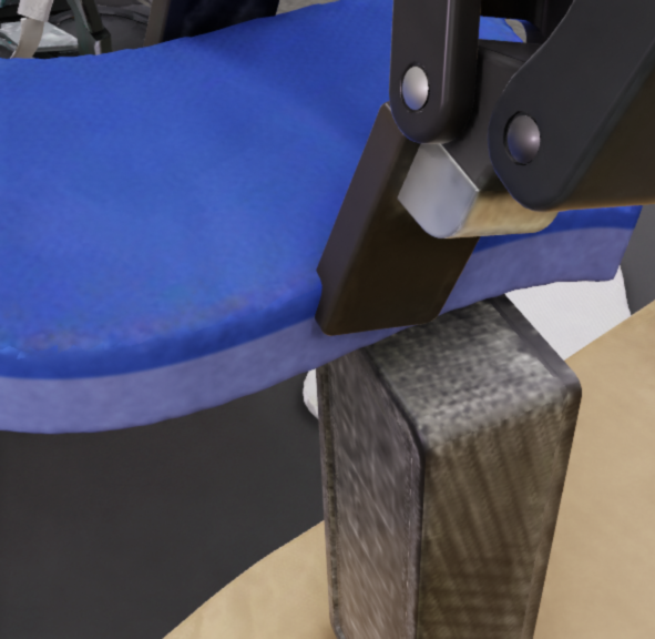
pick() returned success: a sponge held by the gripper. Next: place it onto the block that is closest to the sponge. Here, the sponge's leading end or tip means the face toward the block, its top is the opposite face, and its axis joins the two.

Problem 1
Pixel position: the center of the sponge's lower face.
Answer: (279, 222)

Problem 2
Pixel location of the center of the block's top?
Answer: (438, 319)

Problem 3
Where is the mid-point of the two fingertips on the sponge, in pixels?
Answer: (267, 205)

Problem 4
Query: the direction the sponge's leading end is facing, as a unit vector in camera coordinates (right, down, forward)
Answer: [-0.17, 0.68, 0.71]

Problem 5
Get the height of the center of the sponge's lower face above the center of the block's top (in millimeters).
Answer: 11.9 mm

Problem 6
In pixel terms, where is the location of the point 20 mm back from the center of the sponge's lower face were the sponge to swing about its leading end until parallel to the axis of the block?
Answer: (272, 124)

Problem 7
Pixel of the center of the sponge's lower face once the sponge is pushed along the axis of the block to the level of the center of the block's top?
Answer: (283, 274)

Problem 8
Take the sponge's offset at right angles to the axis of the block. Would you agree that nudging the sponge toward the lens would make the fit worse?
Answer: No

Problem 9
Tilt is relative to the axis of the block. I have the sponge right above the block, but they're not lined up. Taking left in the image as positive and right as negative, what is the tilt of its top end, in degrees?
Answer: -7.4°

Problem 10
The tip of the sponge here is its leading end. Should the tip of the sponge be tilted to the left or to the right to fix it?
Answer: The tip should be tilted to the right.

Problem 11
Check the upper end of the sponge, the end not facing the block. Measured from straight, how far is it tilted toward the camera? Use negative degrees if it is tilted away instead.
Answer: 5.2°

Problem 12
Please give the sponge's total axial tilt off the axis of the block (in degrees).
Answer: 9.0°
